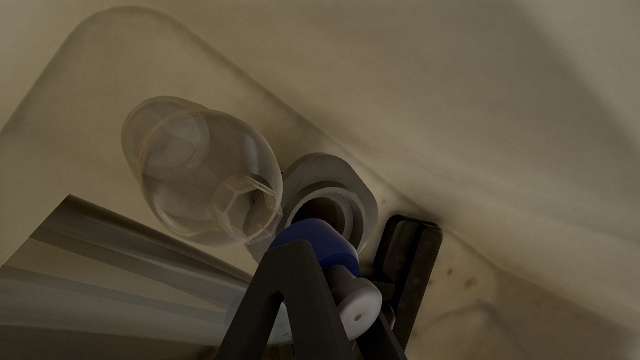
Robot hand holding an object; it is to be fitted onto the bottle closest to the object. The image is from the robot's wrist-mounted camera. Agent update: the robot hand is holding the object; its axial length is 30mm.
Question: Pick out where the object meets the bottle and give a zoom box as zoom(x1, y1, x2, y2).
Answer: zoom(180, 120, 400, 340)
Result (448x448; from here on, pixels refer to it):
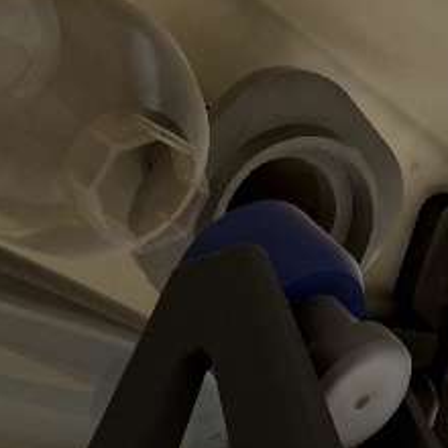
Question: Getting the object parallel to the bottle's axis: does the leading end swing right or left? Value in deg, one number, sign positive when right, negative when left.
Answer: 7
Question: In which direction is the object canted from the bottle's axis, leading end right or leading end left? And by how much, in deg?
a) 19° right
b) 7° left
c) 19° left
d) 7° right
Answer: b
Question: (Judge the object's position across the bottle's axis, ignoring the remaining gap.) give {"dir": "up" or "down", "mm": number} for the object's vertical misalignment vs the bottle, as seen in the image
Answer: {"dir": "down", "mm": 9.4}
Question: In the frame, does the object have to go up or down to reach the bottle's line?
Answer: It has to go up in the frame.
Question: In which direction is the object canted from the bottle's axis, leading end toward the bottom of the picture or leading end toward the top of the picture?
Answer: Up
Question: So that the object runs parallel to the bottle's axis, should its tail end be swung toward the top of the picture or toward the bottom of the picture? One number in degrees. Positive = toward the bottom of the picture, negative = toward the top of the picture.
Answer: -14
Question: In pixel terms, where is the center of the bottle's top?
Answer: (151, 193)
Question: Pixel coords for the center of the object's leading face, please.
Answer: (244, 274)
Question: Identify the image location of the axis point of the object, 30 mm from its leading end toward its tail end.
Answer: (361, 402)
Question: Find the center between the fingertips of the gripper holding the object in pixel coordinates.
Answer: (275, 284)
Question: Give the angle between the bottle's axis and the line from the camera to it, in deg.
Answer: 26°
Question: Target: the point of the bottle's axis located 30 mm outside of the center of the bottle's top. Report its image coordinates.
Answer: (223, 255)
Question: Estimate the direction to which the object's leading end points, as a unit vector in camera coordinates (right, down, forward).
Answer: [-0.54, -0.44, 0.72]
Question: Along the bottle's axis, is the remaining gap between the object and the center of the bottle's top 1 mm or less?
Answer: No
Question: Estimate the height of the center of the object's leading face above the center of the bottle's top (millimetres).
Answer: 17.4 mm
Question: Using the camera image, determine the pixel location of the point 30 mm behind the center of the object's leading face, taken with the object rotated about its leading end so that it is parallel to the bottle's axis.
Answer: (343, 360)
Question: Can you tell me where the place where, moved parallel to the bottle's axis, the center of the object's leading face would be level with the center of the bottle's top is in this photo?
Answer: (202, 237)
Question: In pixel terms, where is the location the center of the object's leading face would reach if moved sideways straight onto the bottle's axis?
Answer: (189, 226)
